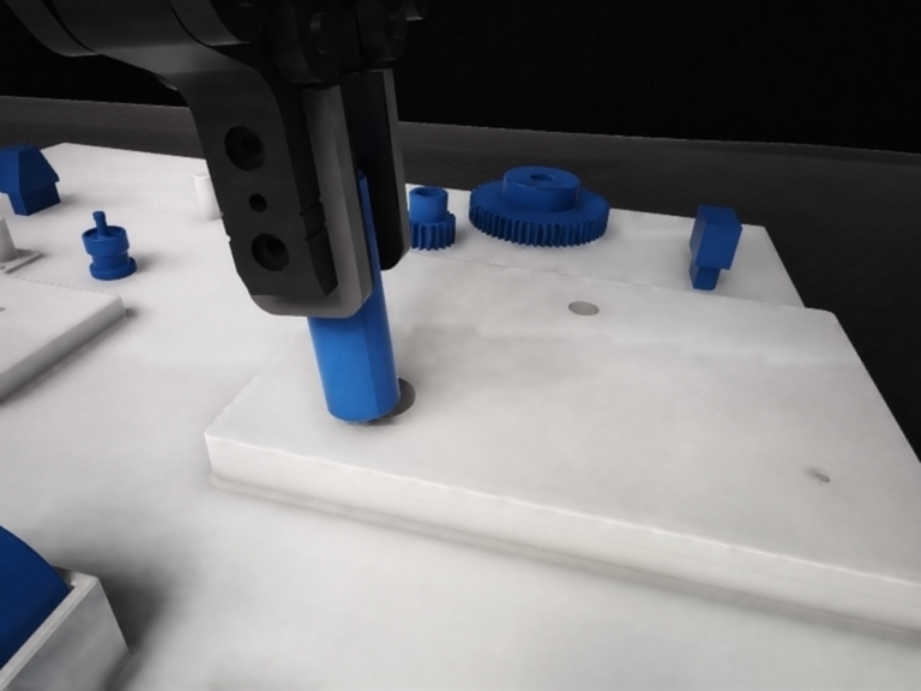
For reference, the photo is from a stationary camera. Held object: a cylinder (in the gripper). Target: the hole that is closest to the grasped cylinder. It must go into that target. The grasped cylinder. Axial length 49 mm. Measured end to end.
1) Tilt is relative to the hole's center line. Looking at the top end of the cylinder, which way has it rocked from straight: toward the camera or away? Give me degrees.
Away from the camera, 4°

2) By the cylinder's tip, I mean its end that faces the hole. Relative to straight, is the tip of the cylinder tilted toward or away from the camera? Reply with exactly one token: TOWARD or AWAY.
TOWARD

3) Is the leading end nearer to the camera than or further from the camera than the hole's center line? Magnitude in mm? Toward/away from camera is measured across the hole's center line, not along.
6.4 mm nearer

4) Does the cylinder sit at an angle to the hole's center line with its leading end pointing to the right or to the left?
Right

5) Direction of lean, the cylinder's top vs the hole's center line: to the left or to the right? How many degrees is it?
7 degrees left
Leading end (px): (364, 401)
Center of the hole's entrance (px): (379, 395)
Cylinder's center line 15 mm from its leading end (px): (352, 341)
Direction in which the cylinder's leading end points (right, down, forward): [0.08, 0.87, 0.48]
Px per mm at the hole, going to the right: 4.3
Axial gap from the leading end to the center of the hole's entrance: 3.4 mm
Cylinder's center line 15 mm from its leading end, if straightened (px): (361, 343)
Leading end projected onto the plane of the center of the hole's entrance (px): (364, 413)
